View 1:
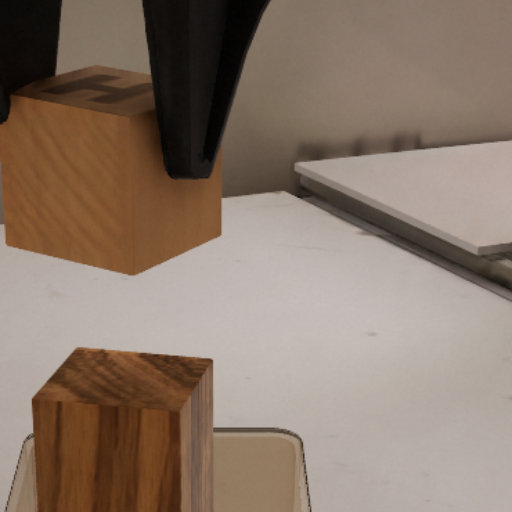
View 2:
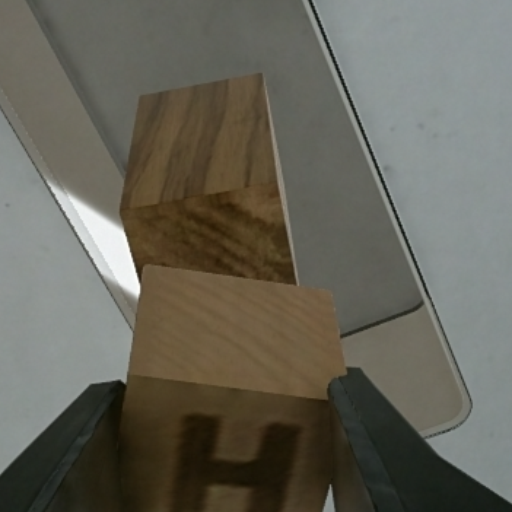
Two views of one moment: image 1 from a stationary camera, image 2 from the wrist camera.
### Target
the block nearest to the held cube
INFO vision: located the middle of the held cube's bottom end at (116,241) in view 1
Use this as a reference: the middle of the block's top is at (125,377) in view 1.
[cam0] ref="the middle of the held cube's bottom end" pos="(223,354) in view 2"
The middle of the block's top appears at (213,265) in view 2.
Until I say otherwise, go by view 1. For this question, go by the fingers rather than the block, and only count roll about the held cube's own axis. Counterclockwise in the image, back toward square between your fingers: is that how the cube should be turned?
Yes

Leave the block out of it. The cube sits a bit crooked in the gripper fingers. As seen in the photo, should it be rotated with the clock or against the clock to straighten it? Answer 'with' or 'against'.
against

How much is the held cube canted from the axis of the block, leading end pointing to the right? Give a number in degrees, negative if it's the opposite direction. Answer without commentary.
0

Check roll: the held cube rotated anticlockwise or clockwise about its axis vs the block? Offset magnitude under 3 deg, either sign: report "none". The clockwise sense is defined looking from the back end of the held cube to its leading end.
Clockwise

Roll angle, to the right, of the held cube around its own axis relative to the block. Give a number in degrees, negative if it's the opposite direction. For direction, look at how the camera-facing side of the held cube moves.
-21

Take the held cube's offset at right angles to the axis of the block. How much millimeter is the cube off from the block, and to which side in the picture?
1 mm to the left

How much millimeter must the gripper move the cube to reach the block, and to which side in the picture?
1 mm to the right

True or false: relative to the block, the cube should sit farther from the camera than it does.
False
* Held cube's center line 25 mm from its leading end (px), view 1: (112,113)
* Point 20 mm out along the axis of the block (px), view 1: (123,281)
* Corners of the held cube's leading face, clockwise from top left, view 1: (4,246), (100,208), (222,236), (133,277)
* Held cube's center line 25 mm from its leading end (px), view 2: (223,455)
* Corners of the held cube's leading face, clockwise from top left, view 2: (143,262), (332,289), (295,437), (121,415)
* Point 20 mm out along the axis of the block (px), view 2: (214,325)
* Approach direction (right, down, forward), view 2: [-0.03, -0.50, 0.87]
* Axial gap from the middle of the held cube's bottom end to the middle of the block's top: 28 mm
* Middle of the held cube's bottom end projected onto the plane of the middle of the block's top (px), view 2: (222,267)
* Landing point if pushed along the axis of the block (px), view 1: (119,375)

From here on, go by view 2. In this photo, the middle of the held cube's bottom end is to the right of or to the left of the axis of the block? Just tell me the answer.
Right

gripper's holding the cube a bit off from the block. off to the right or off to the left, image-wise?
to the right
